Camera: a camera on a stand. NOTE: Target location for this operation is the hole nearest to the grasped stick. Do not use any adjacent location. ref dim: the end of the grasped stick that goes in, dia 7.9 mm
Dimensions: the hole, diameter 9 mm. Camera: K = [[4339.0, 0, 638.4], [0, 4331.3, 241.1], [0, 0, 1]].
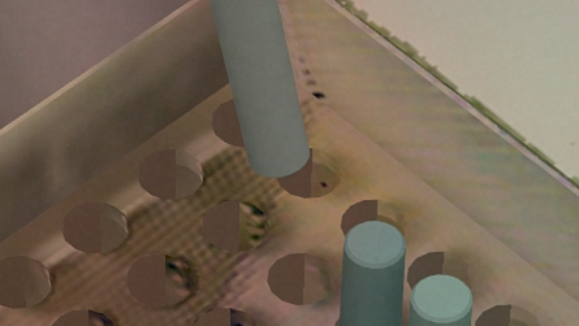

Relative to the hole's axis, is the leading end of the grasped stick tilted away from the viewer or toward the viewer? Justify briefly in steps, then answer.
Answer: Leading end at (279, 159)
20 mm back along its center line: (252, 40)
If it were straight, that would be at (283, 55)
The difference has a component of 16.6 px away from the viewer
At about 5.95 px/mm, that's 16.6 / 5.95 = 2.8 mm
Its top leans asin(2.8 / 20) = 8° that way, so its leading end points toward the viewer
Answer: toward
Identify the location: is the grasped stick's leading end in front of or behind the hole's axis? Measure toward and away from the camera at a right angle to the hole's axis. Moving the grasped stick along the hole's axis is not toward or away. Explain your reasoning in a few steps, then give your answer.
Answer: Leading end at (279, 159), hole at (300, 279)
Gap along the axis ≈ 22.1 mm
Pushed straight in, it lands at (276, 269)
Its miss has a component of 9.2 px away from the viewer
Scale that way ≈ 5.88 px/mm
Offset = 9.2 / 5.88 = 1.6 mm
Answer: behind
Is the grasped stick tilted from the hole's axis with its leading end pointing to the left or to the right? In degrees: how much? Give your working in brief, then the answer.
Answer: Leading end at (279, 159)
20 mm back along its center line: (252, 40)
If it were straight, that would be at (283, 55)
The difference has a component of 31.1 px to the left
At about 8.06 px/mm, that's 31.1 / 8.06 = 3.9 mm
Its top leans asin(3.9 / 20) = 11° that way, so its leading end points to the right
Answer: right, 11 deg
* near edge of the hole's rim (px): (300, 305)
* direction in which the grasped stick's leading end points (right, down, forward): [0.12, 0.73, 0.67]
